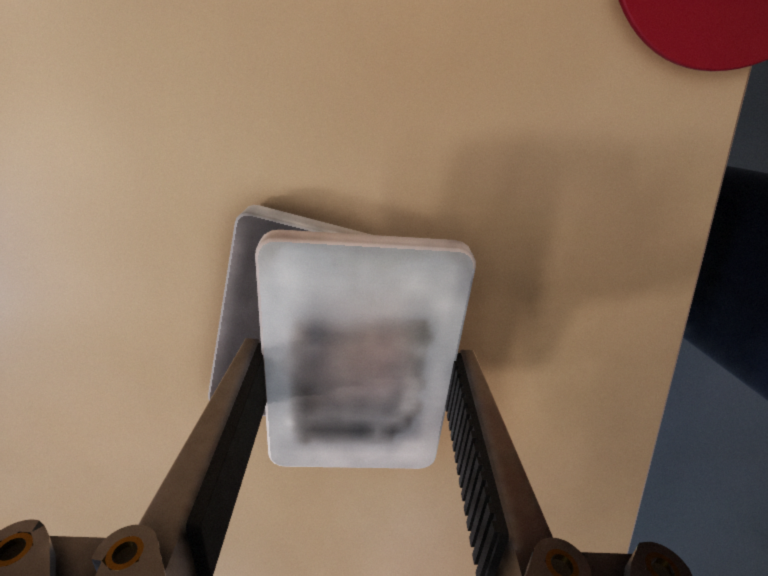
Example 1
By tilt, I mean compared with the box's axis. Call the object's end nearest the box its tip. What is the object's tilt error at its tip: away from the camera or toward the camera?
The tip is off by 6° toward the camera.

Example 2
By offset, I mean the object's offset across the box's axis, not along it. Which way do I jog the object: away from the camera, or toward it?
away

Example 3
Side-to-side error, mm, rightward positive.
23.7 mm

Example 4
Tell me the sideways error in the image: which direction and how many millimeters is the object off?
Right, 23.7 mm

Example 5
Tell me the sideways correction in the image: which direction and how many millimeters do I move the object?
Left, 23.7 mm

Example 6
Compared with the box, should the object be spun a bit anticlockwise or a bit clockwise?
clockwise

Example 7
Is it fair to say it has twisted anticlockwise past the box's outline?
Yes

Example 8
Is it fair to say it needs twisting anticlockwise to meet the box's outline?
No

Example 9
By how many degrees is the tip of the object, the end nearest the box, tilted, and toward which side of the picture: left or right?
2° to the left

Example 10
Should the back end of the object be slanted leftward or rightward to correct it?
It should be slanted leftward.
